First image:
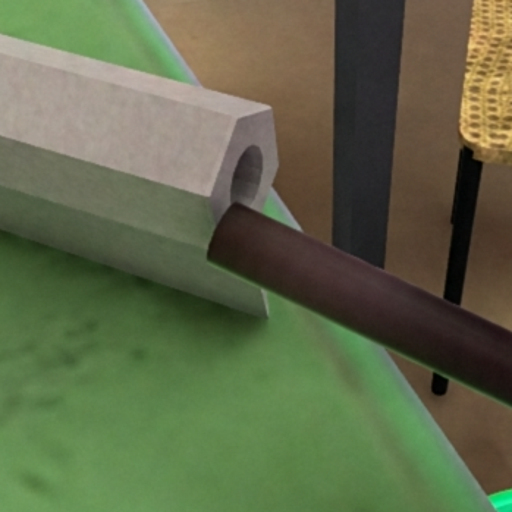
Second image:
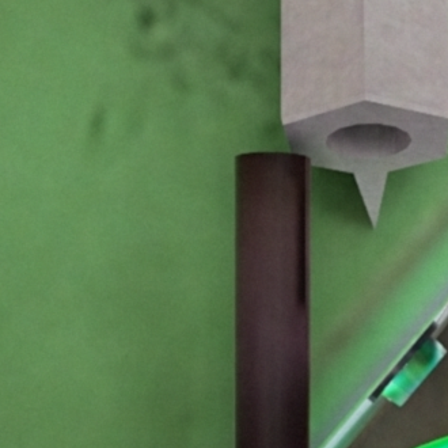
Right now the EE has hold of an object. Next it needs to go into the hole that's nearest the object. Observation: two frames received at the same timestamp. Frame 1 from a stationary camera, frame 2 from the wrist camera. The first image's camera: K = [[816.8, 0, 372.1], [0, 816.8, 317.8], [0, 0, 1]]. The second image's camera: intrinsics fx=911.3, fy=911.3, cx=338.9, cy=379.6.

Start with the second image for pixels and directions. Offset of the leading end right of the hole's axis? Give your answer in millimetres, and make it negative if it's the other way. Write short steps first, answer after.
Leading end at (272,158), hole at (368,141)
Gap along the axis ≈ 1.9 mm
Pushed straight in, it lands at (272,140)
Its miss has a component of 96.0 px left
Scale that way ≈ 10.06 px/mm
Offset = 96.0 / 10.06 = 9.5 mm
Answer: -9.5

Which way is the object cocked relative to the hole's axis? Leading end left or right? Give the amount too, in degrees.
1 degree right

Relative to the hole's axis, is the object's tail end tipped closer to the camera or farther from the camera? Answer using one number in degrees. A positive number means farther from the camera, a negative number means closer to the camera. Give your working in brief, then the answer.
If it were straight, the object would be seen about 68° from end-on
It's seen about 80° from end-on
Its tail end leans 80 - 68 = 12° farther from the camera, so its leading end points closer to the camera
Answer: 12
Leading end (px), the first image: (223,232)
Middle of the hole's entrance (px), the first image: (247,179)
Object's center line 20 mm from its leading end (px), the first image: (385,310)
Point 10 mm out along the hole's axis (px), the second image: (369,238)
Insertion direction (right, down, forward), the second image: [-0.01, -0.99, 0.15]
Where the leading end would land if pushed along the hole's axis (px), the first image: (208,228)
